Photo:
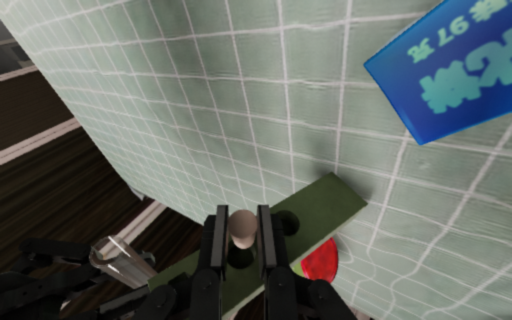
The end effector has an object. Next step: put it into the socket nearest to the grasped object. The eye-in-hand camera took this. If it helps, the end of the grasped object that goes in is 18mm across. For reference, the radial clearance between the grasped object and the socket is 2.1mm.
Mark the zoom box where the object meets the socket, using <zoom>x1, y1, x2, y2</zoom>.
<zoom>200, 190, 300, 290</zoom>
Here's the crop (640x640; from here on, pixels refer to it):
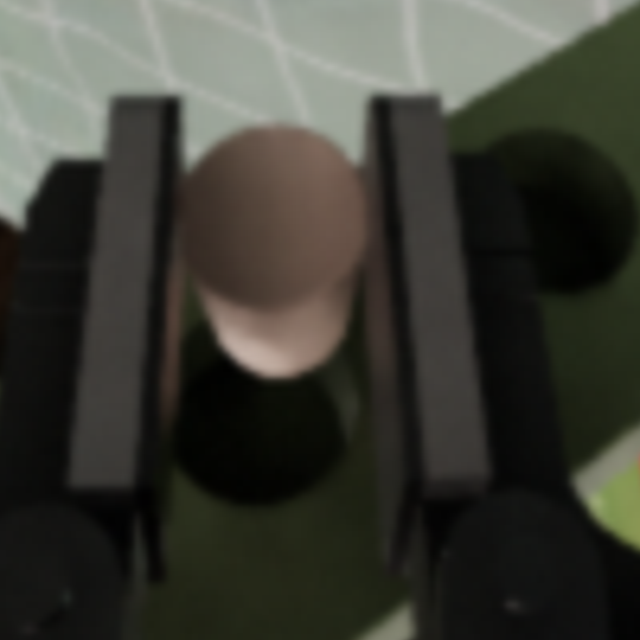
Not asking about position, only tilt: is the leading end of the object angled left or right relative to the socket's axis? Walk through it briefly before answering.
Leading end at (281, 305)
20 mm back along its center line: (274, 237)
If it were straight, that would be at (289, 228)
The difference has a component of 13.7 px left
At about 9.71 px/mm, that's 13.7 / 9.71 = 1.4 mm
Its rear end leans asin(1.4 / 20) = 4° that way, so its leading end points right
Answer: right
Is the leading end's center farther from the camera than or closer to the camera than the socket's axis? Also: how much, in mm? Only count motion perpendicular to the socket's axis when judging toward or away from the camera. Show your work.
Leading end at (281, 305), socket at (257, 399)
Gap along the axis ≈ 5.7 mm
Pushed straight in, it lands at (279, 325)
Its miss has a component of 75.6 px farther from the camera
Scale that way ≈ 8.83 px/mm
Offset = 75.6 / 8.83 = 8.6 mm
Answer: farther, 8.6 mm
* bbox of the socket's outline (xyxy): [158, 302, 356, 506]
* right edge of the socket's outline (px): (356, 407)
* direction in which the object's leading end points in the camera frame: [-0.01, 0.63, 0.77]
